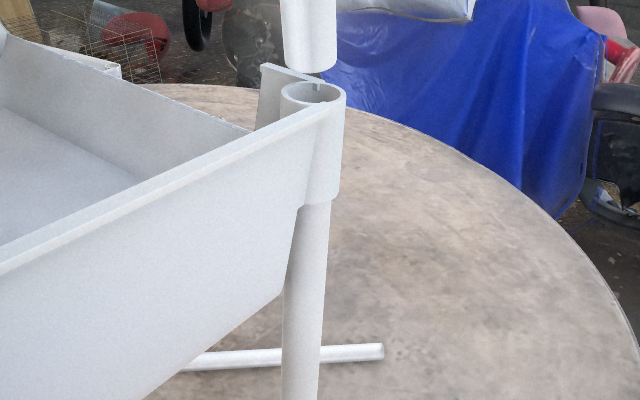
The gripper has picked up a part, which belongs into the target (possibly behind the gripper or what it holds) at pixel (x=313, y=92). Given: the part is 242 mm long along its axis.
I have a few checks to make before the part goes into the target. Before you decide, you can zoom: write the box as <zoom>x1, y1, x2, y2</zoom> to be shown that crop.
<zoom>240, 10, 360, 130</zoom>
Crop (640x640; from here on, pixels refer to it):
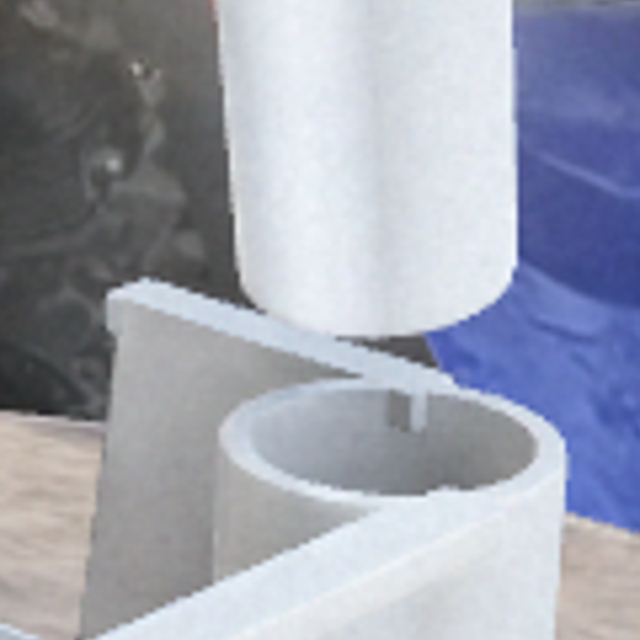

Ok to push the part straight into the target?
No. Swing the part's back end 5 degrees right and 11 degrees to the far side, pivoting on its leading end. Shift the part 1.2 mm right and 1.4 mm to the near side. Then push it straight in.
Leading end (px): (377, 269)
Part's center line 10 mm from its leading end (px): (368, 87)
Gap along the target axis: 8.6 mm
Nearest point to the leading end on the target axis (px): (401, 279)
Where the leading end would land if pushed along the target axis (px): (370, 427)
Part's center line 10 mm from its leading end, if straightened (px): (386, 73)
